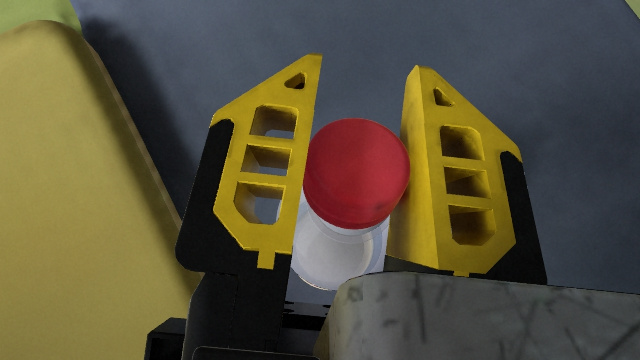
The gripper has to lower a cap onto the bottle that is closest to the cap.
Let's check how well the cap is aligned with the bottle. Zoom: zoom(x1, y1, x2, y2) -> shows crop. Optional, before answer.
zoom(270, 110, 460, 300)
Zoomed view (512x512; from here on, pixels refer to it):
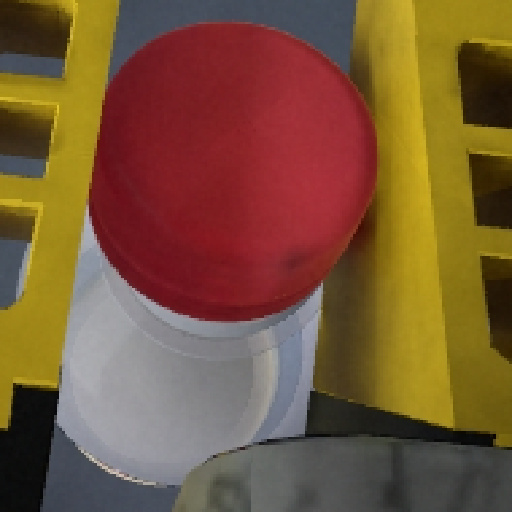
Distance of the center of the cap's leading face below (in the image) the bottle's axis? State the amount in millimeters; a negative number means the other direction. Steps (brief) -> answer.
Lower end at (217, 201), bottle at (227, 215)
Gap along the axis ≈ 5.8 mm
Pushed straight on, it lands at (213, 212)
Its miss has a component of 3.3 px toward the top of the picture
Scale that way ≈ 7.88 px/mm
Offset = 3.3 / 7.88 = 0.4 mm
Final answer: -0.4
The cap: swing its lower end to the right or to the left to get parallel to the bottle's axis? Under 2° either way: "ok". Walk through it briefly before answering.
Lower end at (217, 201)
10 mm back along its center line: (231, 160)
If it were straight, that would be at (224, 181)
The difference has a component of 7.5 px to the right
At about 8.96 px/mm, that's 7.5 / 8.96 = 0.8 mm
Its tail end leans asin(0.8 / 10) = 5° that way, so its lower end points to the left
Final answer: right
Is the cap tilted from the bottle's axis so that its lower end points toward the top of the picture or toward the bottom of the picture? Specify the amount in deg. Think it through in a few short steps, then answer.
Lower end at (217, 201)
10 mm back along its center line: (231, 160)
If it were straight, that would be at (224, 181)
The difference has a component of 22.3 px toward the top of the picture
At about 8.69 px/mm, that's 22.3 / 8.69 = 2.6 mm
Its tail end leans asin(2.6 / 10) = 15° that way, so its lower end points toward the bottom of the picture
Final answer: down, 15°
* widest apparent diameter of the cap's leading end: 262 px
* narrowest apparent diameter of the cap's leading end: 227 px
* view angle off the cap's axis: 29°
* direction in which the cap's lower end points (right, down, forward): [-0.10, 0.48, 0.87]
